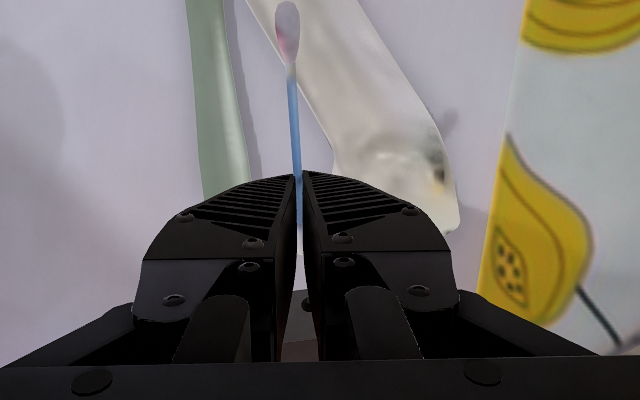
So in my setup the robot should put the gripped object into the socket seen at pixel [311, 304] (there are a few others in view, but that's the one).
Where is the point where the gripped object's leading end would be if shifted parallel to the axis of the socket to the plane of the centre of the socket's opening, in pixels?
(309, 287)
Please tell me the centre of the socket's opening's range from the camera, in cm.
16.8 cm
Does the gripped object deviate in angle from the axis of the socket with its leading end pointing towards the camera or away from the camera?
away
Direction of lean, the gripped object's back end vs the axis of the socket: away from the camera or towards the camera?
towards
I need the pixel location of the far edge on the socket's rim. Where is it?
(309, 296)
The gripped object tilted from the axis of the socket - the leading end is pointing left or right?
left
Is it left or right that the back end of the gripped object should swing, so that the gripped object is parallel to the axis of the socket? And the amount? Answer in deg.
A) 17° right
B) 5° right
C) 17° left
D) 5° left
D
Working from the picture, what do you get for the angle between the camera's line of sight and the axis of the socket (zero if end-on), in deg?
41°
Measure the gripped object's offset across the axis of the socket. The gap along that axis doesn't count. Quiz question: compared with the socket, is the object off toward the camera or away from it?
Away from it
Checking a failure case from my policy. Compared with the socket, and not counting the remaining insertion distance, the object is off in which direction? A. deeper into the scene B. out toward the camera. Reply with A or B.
A
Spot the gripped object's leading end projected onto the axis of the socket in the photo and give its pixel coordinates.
(303, 269)
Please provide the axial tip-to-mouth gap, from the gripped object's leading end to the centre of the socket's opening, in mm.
16.5 mm
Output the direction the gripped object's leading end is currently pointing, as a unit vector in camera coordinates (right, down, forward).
[0.03, 0.75, 0.66]
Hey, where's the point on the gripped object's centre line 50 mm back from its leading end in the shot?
(293, 120)
